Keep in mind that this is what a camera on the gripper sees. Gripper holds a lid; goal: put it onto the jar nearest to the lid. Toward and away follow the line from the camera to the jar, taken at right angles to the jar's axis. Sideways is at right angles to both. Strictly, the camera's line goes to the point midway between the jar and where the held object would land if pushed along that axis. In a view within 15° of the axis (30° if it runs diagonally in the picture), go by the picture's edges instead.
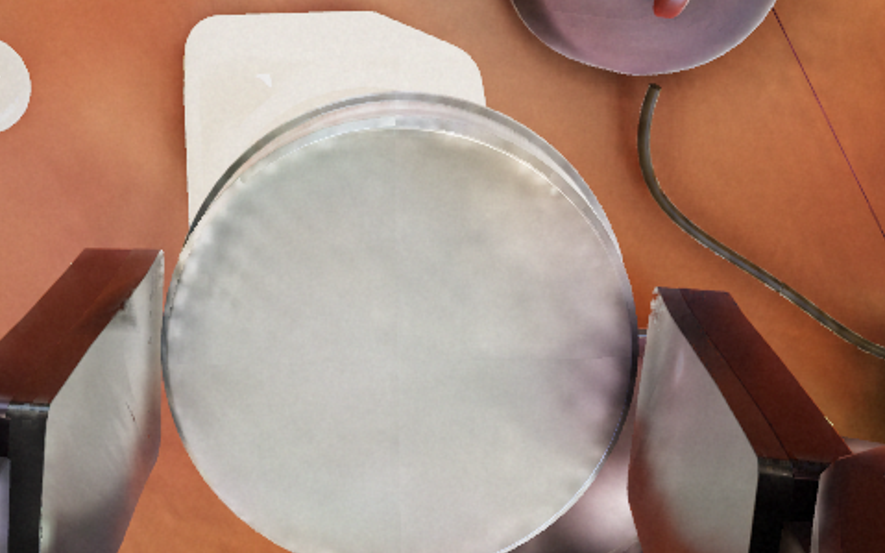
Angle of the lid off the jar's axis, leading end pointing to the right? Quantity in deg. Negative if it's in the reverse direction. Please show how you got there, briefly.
Leading end at [398, 319]
10 mm back along its center line: [398, 354]
If it were straight, that would be at [418, 354]
The difference has a component of 17.1 px to the left
At about 11.31 px/mm, that's 17.1 / 11.31 = 1.5 mm
Its back end leans asin(1.5 / 10) = 9° that way, so its leading end points to the right
=> 9
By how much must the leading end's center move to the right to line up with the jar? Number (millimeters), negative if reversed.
0.8
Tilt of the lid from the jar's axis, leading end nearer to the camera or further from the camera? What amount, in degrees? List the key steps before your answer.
Leading end at [398, 319]
10 mm back along its center line: [398, 354]
If it were straight, that would be at [418, 354]
The difference has a component of 8.6 px nearer to the camera
At about 10.53 px/mm, that's 8.6 / 10.53 = 0.8 mm
Its back end leans asin(0.8 / 10) = 5° that way, so its leading end points further from the camera
=> 5° further
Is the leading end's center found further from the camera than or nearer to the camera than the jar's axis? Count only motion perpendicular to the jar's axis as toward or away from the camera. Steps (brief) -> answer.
Leading end at [398, 319], jar at [363, 239]
Gap along the axis ≈ 36.5 mm
Pushed straight on, it lands at [348, 226]
Its miss has a component of 19.4 px nearer to the camera
Scale that way ≈ 7.75 px/mm
Offset = 19.4 / 7.75 = 2.5 mm
=> Nearer
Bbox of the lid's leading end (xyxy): [174, 90, 624, 528]
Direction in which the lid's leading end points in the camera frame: [0.04, -0.24, 0.97]
